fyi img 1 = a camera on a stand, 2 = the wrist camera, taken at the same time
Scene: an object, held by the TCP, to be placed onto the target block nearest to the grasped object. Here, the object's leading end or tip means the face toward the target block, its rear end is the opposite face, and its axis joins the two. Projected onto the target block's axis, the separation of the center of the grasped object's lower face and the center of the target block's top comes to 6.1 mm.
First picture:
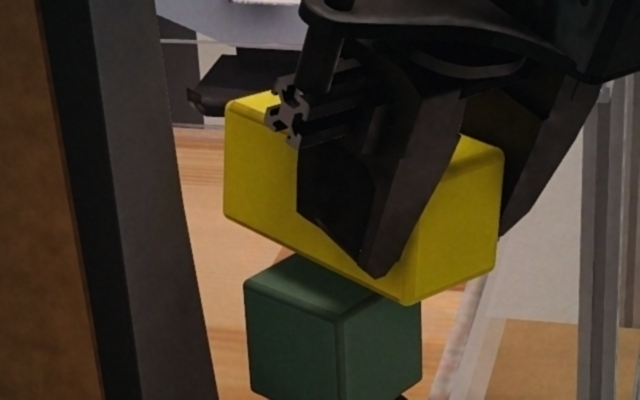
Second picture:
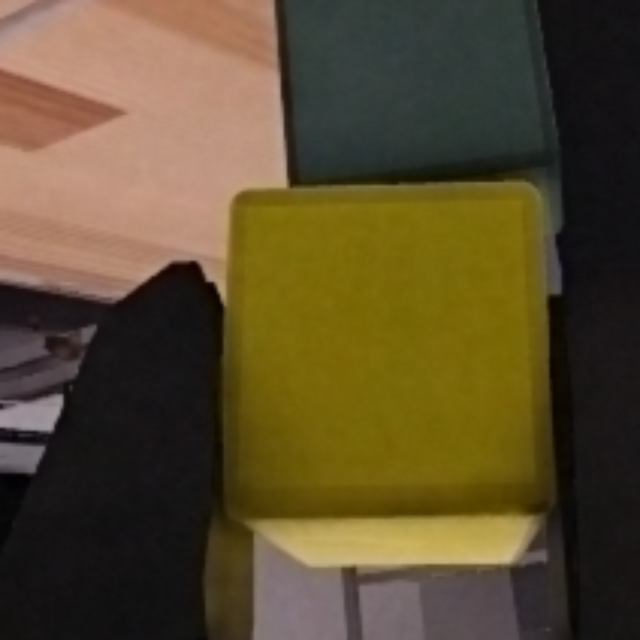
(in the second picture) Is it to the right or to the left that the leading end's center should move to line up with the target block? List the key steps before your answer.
Leading end at (396, 270), target block at (436, 219)
Gap along the axis ≈ 6.1 mm
Pushed straight on, it lands at (391, 218)
Its miss has a component of 45.3 px to the left
Scale that way ≈ 8.77 px/mm
Offset = 45.3 / 8.77 = 5.2 mm
Final answer: right
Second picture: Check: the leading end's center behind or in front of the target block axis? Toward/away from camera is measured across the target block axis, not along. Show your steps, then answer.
The second picture: leading end at (396, 270), target block at (436, 219)
The first picture: leading end at (354, 245), target block at (331, 274)
Let g be the gap along the axis, d the offset away from the second picture's camera, and s the offset to the right in the second picture
s ≈ -5.2 mm
In the second picture it looks 5.1 mm out along the axis: 0.96 g + 0.28 d + 0.01 s = 5.1
In the first picture it looks 5.4 mm across the axis (right is positive): -0.68 d - 0.74 s = 5.4
Solving: g = 6.0 mm, d = -2.3 mm
Final answer: in front
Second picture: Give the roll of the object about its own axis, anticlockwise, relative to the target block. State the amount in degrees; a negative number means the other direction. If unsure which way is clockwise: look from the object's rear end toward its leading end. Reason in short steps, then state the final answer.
Across its leading end, its midline runs from (270, 273) to (524, 267)
Matched to the target block, that would run from (272, 277) to (524, 264)
So it's rolled about 5° clockwise
Final answer: -5
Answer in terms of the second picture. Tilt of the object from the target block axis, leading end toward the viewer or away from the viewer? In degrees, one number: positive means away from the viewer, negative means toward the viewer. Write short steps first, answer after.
If it were straight, the object would be seen about 76° from end-on
It's seen about 74° from end-on
Its rear end leans 76 - 74 = 2° toward the viewer, so its leading end points away from the viewer
Final answer: 2
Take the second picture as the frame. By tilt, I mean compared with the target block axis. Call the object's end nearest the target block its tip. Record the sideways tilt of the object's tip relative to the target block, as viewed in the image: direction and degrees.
Right, 5°
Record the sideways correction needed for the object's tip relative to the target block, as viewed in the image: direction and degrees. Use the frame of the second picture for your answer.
Left, 5°
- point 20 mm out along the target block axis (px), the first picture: (327, 193)
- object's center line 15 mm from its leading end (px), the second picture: (399, 406)
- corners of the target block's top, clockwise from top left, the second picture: (285, 199), (562, 160), (565, 235), (334, 267)
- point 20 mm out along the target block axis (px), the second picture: (458, 394)
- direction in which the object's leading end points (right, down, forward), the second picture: [-0.01, -0.92, 0.38]
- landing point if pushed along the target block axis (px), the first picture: (355, 269)
